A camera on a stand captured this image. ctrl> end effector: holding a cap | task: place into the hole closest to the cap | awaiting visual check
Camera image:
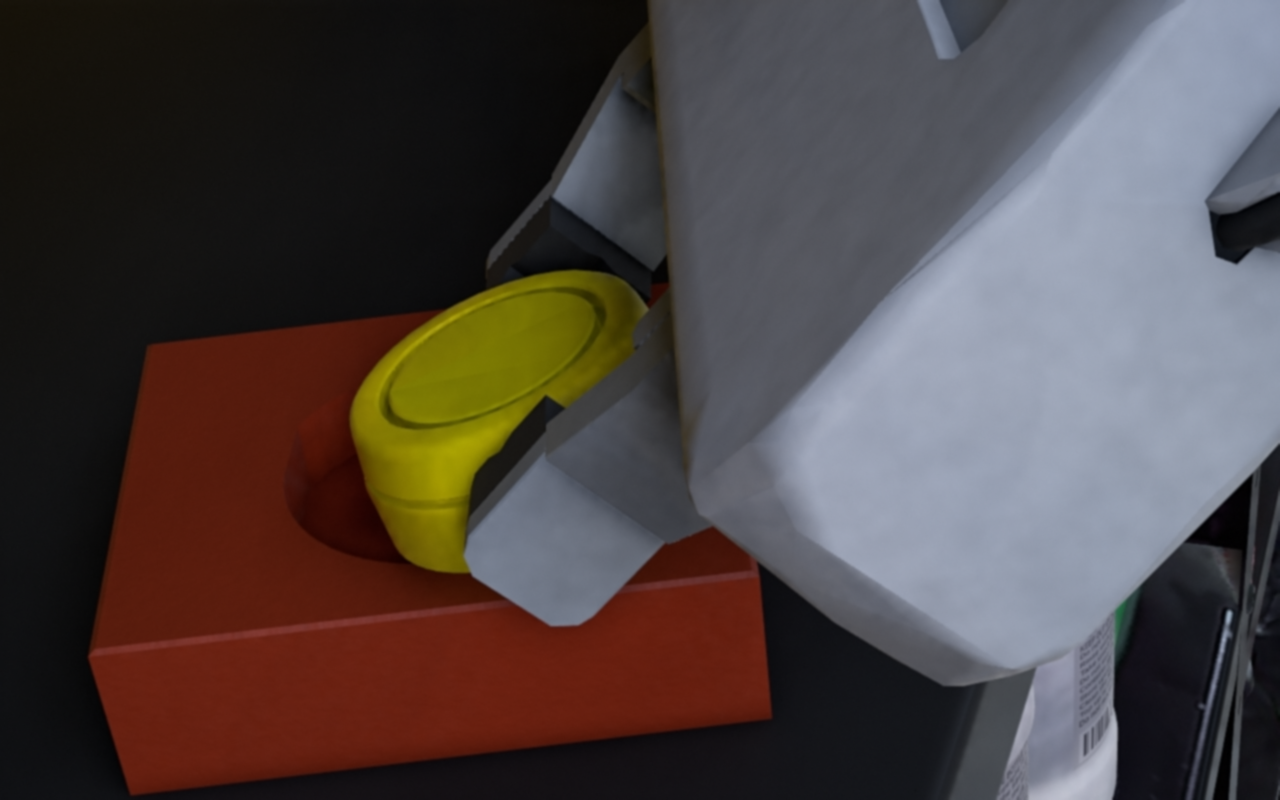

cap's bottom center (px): [541, 467]
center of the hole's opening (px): [438, 458]
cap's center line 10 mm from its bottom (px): [510, 405]
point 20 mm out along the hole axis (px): [416, 339]
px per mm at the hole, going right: 7.2
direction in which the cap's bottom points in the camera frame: [0.38, 0.81, 0.46]
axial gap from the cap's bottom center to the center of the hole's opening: 0.0099 m
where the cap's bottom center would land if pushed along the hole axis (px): [550, 526]

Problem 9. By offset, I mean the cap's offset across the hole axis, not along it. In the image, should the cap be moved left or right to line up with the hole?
Left

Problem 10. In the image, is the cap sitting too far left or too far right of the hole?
Right

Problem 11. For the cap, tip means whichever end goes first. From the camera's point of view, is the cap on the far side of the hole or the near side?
The near side

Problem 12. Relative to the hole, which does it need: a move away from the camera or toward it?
away

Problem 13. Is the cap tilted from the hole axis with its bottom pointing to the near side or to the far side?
near side

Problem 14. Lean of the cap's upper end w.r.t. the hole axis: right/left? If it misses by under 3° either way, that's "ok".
left

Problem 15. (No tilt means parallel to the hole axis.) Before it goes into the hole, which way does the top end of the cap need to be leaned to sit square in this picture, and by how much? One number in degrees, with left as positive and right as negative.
-16°
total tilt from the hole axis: 17°
